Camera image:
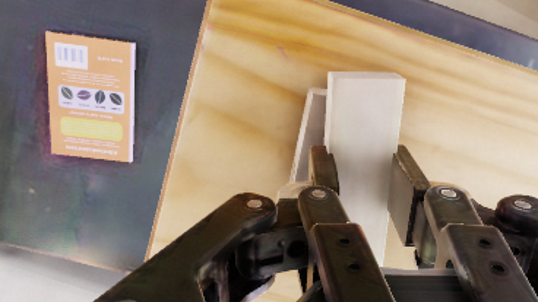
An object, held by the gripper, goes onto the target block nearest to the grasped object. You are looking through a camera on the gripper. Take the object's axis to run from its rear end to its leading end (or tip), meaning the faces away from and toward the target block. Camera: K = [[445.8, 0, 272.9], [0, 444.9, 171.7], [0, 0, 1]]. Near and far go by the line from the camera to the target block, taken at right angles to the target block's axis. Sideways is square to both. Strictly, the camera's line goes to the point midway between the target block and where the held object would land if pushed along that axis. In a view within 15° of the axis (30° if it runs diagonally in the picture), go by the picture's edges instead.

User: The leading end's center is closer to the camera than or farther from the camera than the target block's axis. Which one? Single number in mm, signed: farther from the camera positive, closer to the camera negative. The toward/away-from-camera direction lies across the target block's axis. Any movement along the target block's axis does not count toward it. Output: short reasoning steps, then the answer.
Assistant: Leading end at x=353, y=167, target block at x=323, y=189
Gap along the axis ≈ 1.2 mm
Pushed straight on, it lands at x=352, y=166
Its miss has a component of 9.7 px closer to the camera
Scale that way ≈ 2.28 px/mm
Offset = 9.7 / 2.28 = 4.3 mm
=> -4.3

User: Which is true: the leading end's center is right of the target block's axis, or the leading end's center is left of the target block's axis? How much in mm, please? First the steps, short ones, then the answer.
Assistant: Leading end at x=353, y=167, target block at x=323, y=189
Gap along the axis ≈ 1.2 mm
Pushed straight on, it lands at x=352, y=166
Its miss has a component of 36.2 px right
Scale that way ≈ 2.51 px/mm
Offset = 36.2 / 2.51 = 14.4 mm
=> Right, 14.4 mm

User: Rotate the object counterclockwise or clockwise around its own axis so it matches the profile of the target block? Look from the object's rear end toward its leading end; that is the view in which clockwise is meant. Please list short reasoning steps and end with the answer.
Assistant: Across its leading end, its midline runs from x=322, y=166 to x=384, y=168
Matched to the target block, that would run from x=323, y=162 to x=383, y=172
So it's rolled about 9° counterclockwise
=> Clockwise

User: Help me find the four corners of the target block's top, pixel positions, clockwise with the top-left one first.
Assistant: x=312, y=92, x=377, y=103, x=332, y=271, x=276, y=264

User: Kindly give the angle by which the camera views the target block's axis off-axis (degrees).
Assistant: 25 deg

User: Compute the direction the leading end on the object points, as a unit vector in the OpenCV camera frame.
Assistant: [0.01, -0.36, 0.93]

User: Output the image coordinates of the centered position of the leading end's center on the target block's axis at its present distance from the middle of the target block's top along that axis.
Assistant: x=323, y=190
